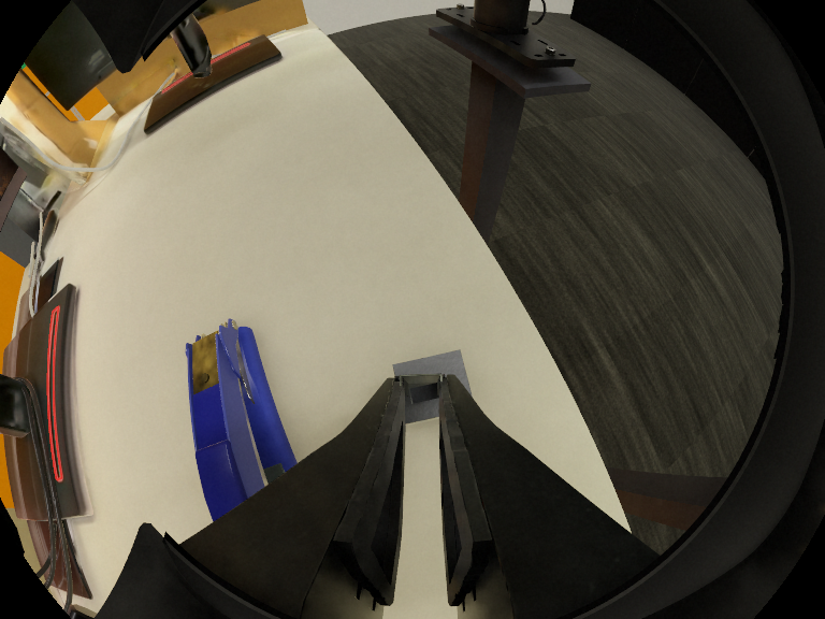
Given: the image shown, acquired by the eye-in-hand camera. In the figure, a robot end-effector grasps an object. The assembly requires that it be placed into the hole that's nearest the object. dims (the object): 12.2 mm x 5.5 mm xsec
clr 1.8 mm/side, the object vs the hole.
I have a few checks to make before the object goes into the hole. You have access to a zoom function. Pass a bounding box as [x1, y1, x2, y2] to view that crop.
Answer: [370, 350, 480, 460]
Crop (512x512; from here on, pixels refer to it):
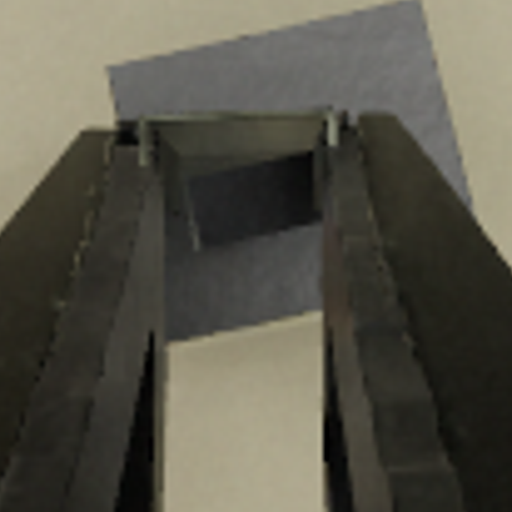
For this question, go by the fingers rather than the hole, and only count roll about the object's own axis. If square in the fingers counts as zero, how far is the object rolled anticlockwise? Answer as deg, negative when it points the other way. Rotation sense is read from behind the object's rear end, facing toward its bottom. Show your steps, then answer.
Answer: Across its bottom, its midline runs from (175, 181) to (319, 176)
Square in the fingers, that would run from (175, 180) to (319, 178)
So it's rolled about 1° anticlockwise
Final answer: 1
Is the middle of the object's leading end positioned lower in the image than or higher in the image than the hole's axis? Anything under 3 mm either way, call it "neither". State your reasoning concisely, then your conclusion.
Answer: Bottom at (247, 179), hole at (272, 180)
Gap along the axis ≈ 4.6 mm
Pushed straight in, it lands at (247, 186)
Its miss has a component of 5.5 px toward the bottom of the picture
Scale that way ≈ 11.35 px/mm
Offset = 5.5 / 11.35 = 0.5 mm
Final answer: neither
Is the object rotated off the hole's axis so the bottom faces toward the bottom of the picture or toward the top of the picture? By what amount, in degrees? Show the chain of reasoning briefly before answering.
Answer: Bottom at (247, 179)
30 mm back along its center line: (239, 159)
If it were straight, that would be at (241, 121)
The difference has a component of 37.6 px toward the bottom of the picture
At about 15.38 px/mm, that's 37.6 / 15.38 = 2.4 mm
Its rear end leans asin(2.4 / 30) = 5° that way, so its bottom points toward the top of the picture
Final answer: up, 5°
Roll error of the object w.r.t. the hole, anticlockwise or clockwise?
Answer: clockwise
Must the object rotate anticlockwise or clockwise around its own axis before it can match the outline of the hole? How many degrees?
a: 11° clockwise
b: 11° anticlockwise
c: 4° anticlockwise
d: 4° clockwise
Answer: b
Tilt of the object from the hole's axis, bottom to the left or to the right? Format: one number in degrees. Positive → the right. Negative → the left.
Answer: 0
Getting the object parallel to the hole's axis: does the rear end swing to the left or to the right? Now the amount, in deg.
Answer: 0°
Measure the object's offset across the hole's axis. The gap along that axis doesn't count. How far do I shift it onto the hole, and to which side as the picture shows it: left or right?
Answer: 2.2 mm to the right
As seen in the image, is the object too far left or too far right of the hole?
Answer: Too far left
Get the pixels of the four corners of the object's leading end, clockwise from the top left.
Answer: (174, 149), (318, 144), (320, 209), (175, 214)
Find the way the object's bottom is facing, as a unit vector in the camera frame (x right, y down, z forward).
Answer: [0.05, 0.29, 0.96]
